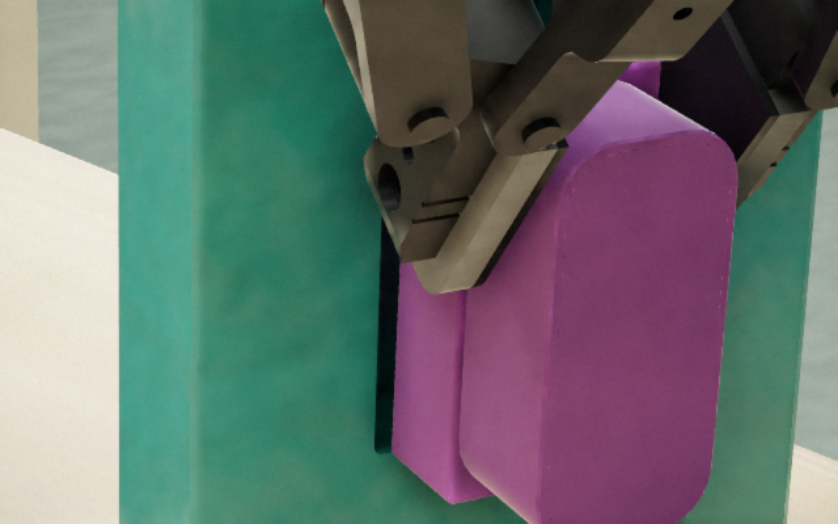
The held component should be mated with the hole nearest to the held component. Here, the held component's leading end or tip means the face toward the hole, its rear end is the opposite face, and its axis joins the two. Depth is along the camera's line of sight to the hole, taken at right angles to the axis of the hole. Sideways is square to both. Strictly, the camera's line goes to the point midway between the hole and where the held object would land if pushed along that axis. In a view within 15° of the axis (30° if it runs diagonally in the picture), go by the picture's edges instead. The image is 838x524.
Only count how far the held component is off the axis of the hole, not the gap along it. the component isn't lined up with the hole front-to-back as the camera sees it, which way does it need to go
forward, toward the camera
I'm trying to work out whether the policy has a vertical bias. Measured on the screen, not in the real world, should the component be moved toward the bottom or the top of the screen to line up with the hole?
Top
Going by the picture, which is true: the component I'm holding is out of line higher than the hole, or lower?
lower
